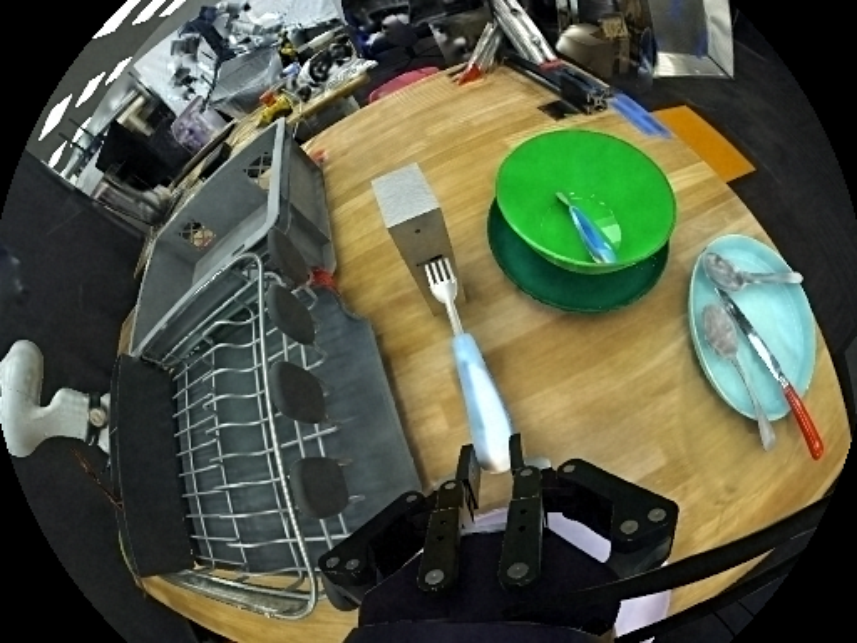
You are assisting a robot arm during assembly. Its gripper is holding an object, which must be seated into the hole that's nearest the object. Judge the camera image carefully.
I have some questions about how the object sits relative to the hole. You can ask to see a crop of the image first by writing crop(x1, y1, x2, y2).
crop(340, 190, 510, 360)
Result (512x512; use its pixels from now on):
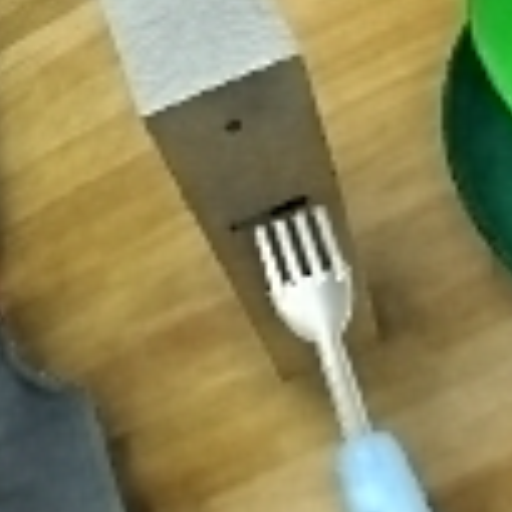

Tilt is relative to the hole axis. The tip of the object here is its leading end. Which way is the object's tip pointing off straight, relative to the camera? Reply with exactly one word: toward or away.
toward

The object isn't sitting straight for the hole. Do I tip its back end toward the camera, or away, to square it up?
Toward

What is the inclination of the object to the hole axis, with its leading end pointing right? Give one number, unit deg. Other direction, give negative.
4

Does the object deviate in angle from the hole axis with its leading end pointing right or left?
right
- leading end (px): (288, 217)
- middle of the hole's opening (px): (269, 214)
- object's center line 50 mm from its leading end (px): (353, 413)
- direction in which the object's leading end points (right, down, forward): [-0.26, -0.90, 0.34]
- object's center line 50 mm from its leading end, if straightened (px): (366, 401)
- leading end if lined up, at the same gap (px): (273, 225)
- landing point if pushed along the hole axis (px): (283, 206)
